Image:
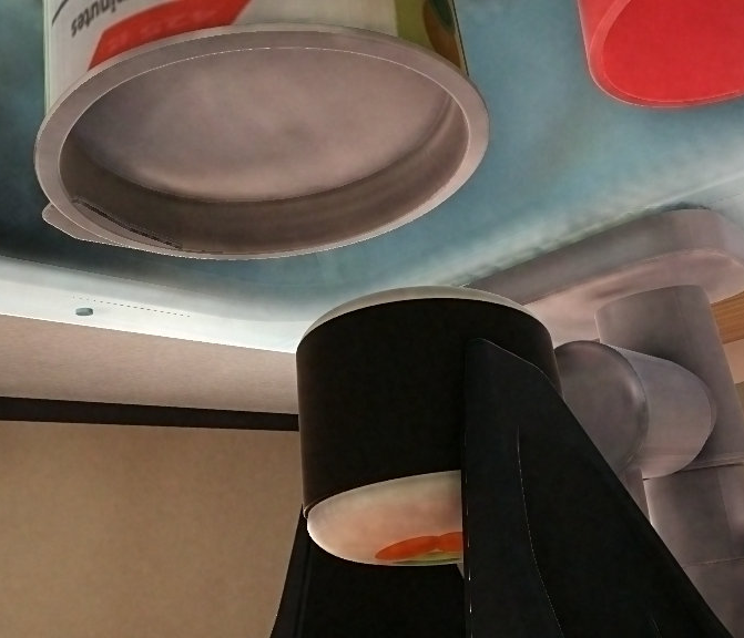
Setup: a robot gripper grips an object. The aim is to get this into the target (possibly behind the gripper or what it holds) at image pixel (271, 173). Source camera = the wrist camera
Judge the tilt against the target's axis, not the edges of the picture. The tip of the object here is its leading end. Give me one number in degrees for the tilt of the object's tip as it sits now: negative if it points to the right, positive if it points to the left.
-2.3°

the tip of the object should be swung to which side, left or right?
left

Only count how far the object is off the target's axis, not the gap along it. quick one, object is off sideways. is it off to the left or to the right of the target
to the right

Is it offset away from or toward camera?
Away

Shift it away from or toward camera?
Toward

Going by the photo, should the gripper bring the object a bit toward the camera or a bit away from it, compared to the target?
A bit toward the camera, 4.7 mm.

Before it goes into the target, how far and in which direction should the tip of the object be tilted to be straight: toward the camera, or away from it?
10.7° toward the camera
